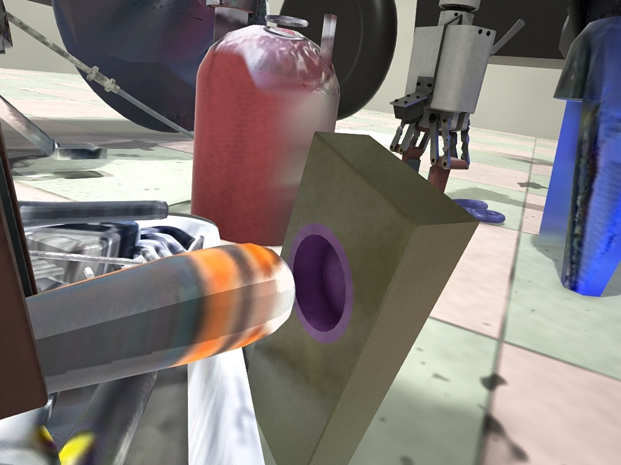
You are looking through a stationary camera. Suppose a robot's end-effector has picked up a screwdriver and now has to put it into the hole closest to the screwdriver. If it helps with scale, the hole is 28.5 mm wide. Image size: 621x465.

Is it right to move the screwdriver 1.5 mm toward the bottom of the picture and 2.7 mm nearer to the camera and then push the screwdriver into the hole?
Not yet. Tilt the screwdriver's tail end 6° toward the top of the picture and 3° nearer to the camera, pivoting on its leading end. Then make that move, and push it straight in.
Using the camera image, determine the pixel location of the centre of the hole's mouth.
(316, 282)
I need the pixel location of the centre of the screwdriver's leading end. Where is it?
(286, 281)
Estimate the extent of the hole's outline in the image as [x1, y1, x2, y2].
[293, 234, 345, 331]
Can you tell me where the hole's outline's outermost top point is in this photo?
(310, 234)
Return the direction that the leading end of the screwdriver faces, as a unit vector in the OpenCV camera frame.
[0.86, -0.17, 0.48]
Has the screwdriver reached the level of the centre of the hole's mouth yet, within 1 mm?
No
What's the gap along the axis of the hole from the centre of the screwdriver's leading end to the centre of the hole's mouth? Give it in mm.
8.3 mm
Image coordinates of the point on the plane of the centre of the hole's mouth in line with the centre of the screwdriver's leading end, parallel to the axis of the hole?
(311, 278)
